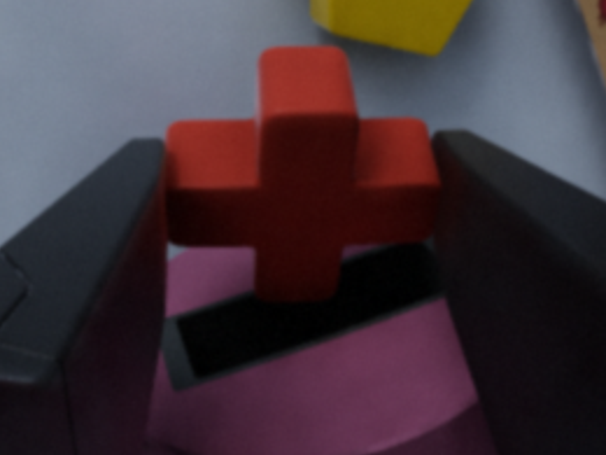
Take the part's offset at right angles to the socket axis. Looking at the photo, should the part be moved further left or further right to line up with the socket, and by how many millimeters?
Further right, 2 mm
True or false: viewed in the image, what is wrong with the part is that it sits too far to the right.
False
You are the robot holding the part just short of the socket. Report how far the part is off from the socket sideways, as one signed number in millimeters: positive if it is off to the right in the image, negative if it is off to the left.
-2 mm
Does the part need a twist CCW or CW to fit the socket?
It needs a 14.8° twist CCW.
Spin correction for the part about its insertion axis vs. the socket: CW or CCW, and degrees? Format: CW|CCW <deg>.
CCW 14.8
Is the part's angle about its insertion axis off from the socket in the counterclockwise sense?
No.
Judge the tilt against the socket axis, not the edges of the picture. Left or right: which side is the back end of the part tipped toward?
Right
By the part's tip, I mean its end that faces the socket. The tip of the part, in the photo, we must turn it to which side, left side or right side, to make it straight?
right
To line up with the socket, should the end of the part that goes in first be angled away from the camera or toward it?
toward
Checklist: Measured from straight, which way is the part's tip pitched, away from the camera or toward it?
The tip is pitched 21.3° away from the camera.
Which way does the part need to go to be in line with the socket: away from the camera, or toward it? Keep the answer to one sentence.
It needs to go toward the camera.
